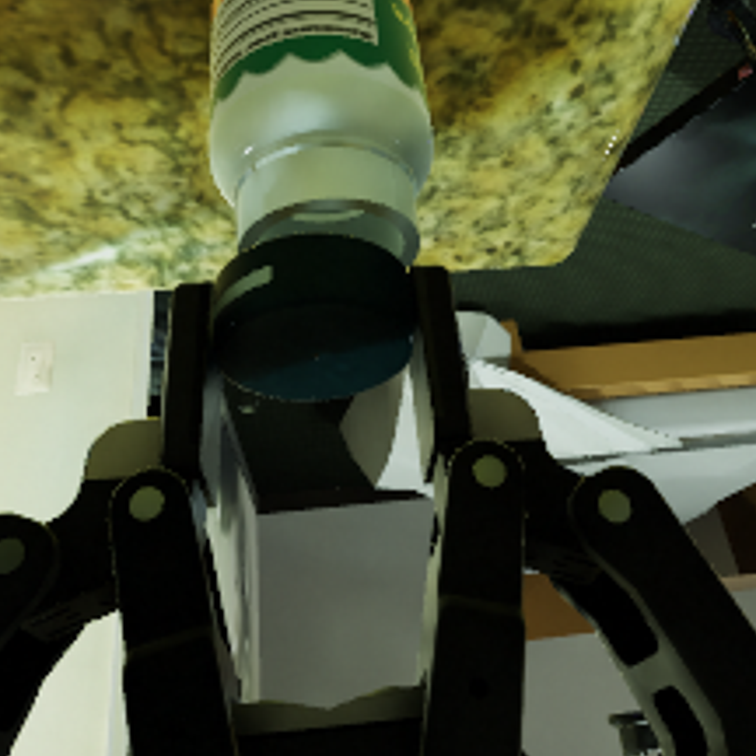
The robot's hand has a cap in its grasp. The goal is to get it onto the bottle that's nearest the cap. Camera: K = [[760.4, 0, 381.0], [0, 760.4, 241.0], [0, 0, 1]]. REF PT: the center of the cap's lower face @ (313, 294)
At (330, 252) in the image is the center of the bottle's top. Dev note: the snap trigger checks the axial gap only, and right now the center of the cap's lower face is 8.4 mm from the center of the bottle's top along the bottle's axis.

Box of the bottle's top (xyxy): [237, 198, 420, 297]
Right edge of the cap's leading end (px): (411, 287)
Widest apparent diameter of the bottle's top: 183 px
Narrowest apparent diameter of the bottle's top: 97 px
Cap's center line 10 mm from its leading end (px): (315, 336)
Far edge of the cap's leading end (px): (318, 345)
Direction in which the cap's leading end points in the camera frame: [-0.09, -0.78, 0.62]
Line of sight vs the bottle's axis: 58.0°
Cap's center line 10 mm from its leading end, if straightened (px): (316, 338)
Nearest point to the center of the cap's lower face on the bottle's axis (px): (333, 287)
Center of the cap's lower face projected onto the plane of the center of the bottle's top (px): (310, 259)
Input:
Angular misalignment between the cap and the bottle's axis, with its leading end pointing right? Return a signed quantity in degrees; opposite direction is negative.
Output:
1.0
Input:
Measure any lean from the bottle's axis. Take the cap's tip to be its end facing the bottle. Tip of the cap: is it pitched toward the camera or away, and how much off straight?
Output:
Away, 5.8°
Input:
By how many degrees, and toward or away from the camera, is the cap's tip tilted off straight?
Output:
5.8 degrees, away from the camera.
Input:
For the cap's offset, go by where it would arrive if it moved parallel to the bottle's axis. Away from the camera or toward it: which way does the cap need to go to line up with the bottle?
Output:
toward
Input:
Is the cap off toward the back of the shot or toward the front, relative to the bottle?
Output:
Toward the back
